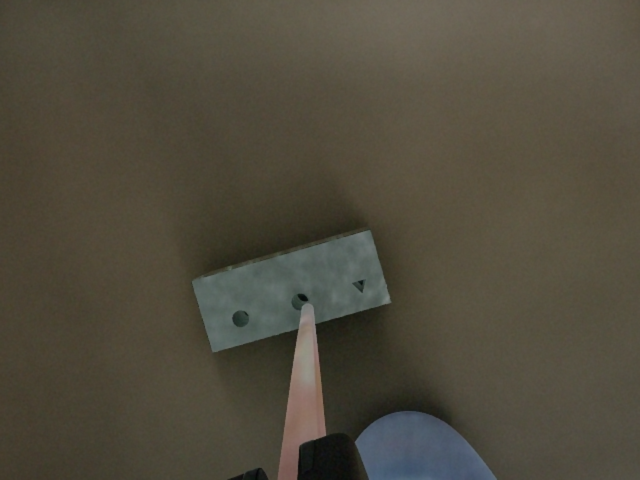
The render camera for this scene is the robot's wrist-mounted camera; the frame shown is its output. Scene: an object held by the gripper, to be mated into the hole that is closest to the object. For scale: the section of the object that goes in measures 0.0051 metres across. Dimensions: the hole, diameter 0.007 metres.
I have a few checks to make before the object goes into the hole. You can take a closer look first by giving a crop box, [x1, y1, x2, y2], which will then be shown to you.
[260, 260, 360, 360]
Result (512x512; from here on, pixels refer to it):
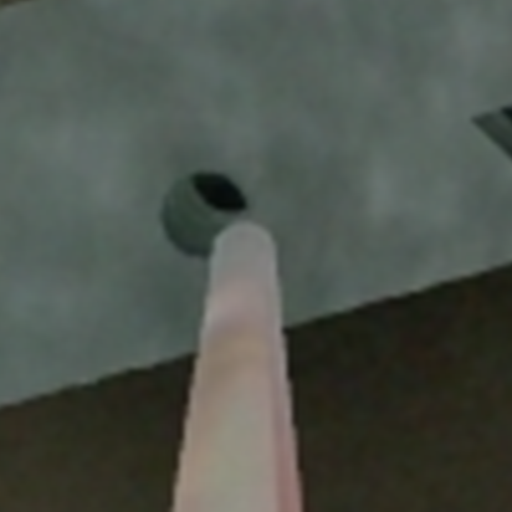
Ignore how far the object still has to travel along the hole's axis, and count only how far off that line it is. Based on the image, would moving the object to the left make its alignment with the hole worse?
No
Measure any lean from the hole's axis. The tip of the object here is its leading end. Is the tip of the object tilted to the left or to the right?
The tip is tilted to the left.
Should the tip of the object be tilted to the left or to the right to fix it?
The tip should be tilted to the right.
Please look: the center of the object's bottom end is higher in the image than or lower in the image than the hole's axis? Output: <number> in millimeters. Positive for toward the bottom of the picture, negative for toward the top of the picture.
2
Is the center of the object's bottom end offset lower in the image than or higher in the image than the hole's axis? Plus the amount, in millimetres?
2 mm lower
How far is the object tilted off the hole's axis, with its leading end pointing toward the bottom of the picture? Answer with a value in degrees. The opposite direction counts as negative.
0.9
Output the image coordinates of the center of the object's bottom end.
(244, 249)
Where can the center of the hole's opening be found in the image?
(204, 215)
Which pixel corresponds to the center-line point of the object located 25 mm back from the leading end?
(243, 297)
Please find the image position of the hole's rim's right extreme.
(248, 215)
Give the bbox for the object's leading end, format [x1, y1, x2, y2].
[215, 220, 272, 278]
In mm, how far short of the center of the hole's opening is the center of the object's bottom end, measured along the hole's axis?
Hard to tell when looking along the axis: about 0 to 17 mm. A look from the side would help.
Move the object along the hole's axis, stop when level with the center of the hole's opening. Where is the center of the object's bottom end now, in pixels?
(251, 235)
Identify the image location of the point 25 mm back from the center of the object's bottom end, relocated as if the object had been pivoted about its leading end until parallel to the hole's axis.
(216, 303)
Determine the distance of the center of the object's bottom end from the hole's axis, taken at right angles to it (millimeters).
4
